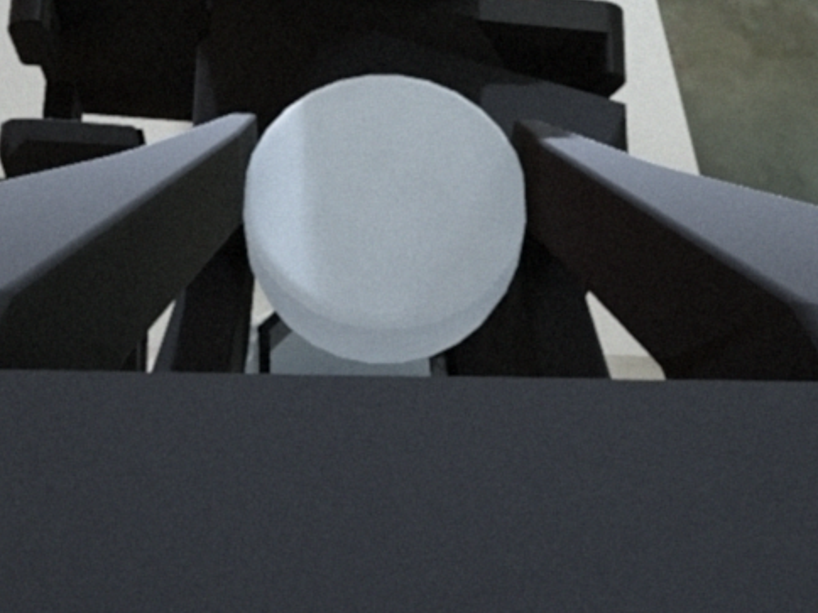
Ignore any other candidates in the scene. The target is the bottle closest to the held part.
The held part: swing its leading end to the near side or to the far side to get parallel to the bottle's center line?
Near side
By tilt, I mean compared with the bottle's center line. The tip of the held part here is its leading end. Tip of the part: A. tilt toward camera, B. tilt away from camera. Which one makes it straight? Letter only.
A
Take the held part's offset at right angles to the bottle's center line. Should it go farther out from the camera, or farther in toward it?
Farther in toward the camera, 10.8 mm.
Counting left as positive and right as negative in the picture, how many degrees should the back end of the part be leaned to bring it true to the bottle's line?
-7°
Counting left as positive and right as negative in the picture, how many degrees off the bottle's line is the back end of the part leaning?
7°
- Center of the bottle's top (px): (359, 362)
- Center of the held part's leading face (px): (383, 238)
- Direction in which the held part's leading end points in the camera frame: [-0.04, 0.43, 0.90]
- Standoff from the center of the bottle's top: 10.1 mm
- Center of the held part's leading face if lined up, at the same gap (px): (374, 325)
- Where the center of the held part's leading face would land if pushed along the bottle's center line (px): (368, 279)
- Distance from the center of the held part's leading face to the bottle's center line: 11.1 mm
